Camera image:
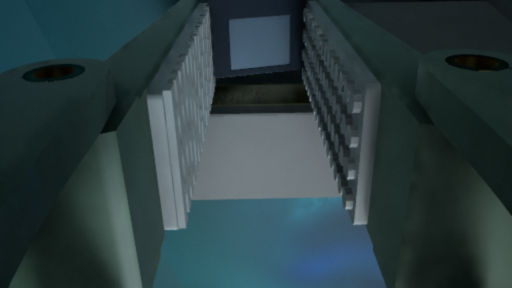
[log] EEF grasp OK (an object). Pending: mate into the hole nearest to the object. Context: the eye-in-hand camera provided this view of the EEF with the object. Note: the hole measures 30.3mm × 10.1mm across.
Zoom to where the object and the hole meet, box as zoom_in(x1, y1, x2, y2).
zoom_in(170, 0, 380, 210)
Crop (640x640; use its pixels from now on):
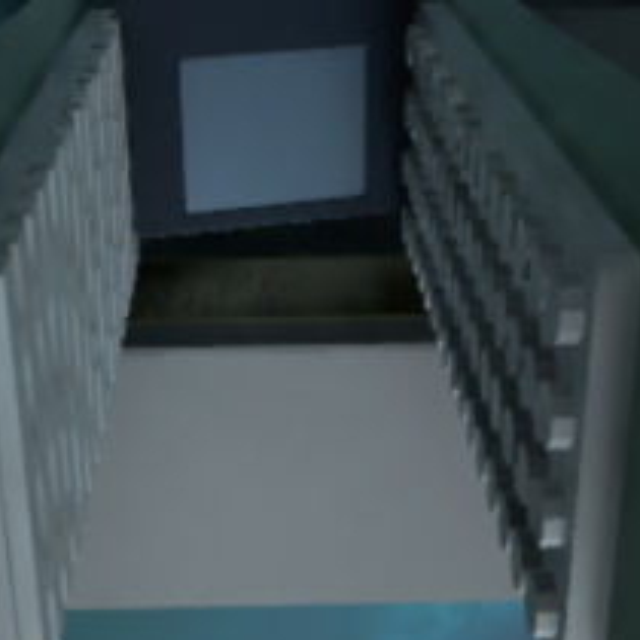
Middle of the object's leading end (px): (270, 216)
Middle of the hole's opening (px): (278, 287)
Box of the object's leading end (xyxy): [128, 196, 410, 239]
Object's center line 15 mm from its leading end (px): (267, 43)
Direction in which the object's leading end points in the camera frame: [0.02, 0.90, 0.44]
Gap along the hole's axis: 7.4 mm
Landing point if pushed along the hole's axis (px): (270, 289)
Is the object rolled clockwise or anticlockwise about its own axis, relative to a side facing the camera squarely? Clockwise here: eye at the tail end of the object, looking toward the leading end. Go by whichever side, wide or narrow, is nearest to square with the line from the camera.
Anticlockwise
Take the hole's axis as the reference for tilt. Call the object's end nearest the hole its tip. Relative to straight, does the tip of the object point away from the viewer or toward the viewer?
toward
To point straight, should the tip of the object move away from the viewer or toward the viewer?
away
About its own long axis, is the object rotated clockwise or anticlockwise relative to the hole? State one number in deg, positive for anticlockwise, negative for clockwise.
15
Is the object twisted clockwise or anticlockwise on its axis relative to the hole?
Anticlockwise
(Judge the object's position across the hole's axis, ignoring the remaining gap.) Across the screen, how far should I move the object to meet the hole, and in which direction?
0.7 mm to the right
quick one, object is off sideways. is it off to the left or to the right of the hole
to the left
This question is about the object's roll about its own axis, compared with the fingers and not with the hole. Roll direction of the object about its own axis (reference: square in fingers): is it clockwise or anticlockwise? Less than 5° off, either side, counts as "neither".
Anticlockwise
